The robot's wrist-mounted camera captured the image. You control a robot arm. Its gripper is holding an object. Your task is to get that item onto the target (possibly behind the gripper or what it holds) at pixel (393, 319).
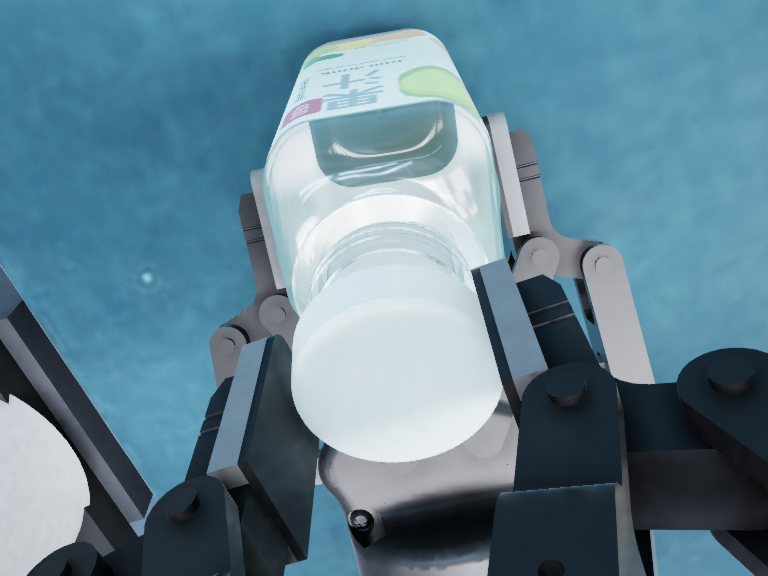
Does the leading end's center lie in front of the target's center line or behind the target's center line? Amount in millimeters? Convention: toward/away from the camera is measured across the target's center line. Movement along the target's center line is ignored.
0.2 mm behind
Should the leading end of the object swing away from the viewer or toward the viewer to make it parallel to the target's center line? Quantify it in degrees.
6° away
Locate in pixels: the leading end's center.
(394, 349)
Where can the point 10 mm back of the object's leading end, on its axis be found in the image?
(397, 384)
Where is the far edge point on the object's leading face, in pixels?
(397, 423)
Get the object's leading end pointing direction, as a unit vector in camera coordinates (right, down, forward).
[-0.05, -0.55, 0.83]
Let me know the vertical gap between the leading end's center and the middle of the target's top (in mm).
11.4
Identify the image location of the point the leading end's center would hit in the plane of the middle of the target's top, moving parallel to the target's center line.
(392, 319)
